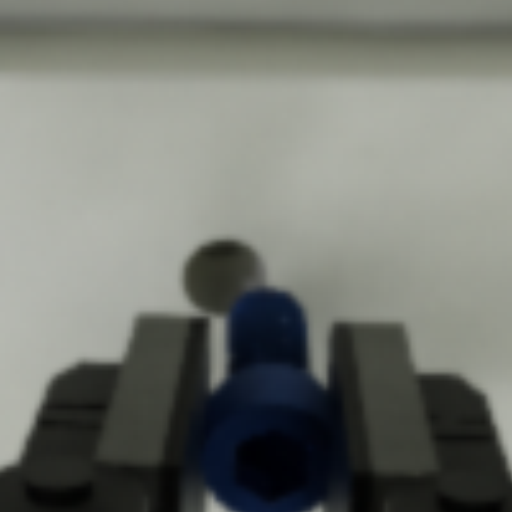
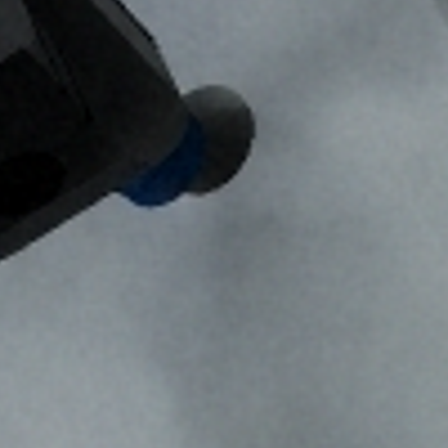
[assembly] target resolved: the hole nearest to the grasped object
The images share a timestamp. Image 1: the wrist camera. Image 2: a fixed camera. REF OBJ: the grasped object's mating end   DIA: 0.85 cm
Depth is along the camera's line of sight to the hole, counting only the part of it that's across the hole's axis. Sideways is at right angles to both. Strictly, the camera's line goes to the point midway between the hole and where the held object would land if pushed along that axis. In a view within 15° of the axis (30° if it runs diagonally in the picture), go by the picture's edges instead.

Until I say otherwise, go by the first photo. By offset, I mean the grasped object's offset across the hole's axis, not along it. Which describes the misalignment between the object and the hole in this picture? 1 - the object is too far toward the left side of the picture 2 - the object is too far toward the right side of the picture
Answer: 2
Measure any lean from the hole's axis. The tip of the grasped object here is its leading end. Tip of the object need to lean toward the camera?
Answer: Yes
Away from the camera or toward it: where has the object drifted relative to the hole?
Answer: Away from it
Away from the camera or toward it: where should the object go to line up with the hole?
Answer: Toward it
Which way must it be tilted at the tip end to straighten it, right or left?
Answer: left
